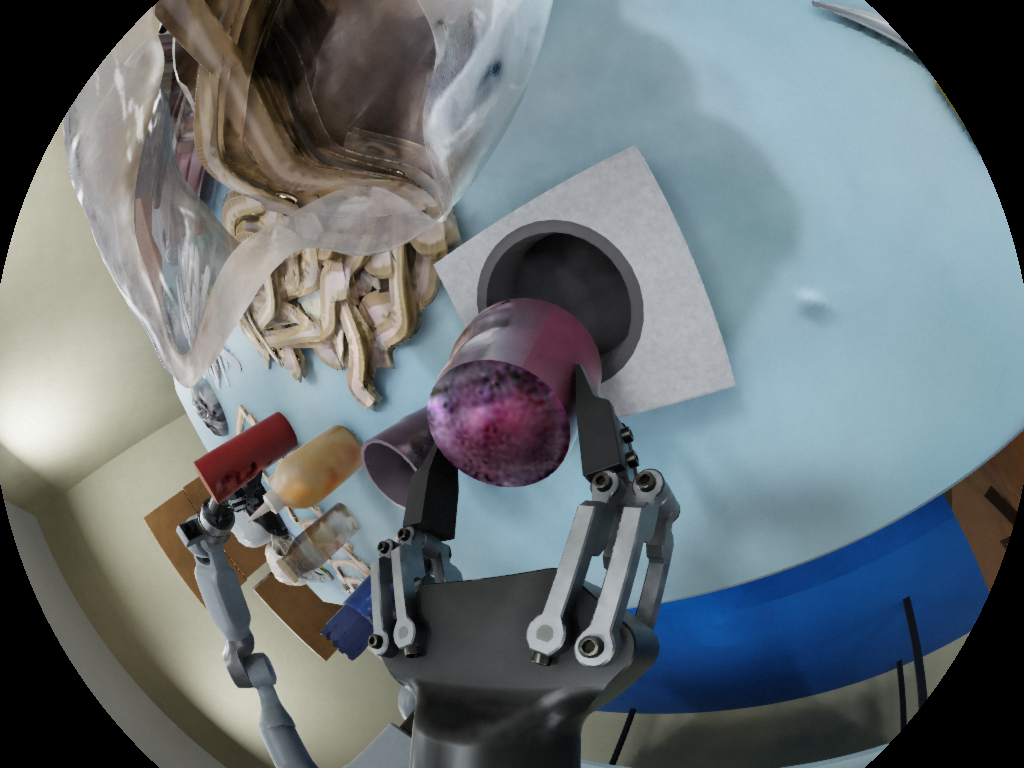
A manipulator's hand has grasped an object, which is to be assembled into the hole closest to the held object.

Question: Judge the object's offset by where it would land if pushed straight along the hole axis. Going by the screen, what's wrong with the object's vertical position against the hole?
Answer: It's low
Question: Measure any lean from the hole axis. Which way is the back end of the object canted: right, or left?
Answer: It's canted right.
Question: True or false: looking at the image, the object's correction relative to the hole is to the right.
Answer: True
